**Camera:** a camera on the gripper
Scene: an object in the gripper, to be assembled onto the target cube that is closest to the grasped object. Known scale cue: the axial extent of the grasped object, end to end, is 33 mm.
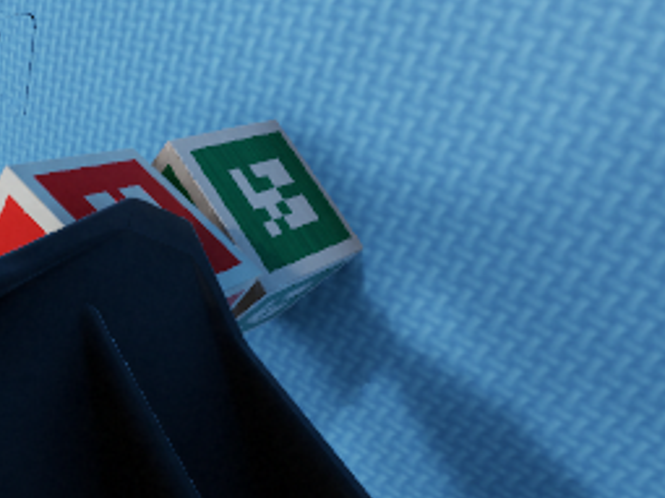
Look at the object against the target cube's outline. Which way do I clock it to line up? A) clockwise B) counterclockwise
A

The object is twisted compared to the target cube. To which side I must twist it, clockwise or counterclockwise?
Clockwise

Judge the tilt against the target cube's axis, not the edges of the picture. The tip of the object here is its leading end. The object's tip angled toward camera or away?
away
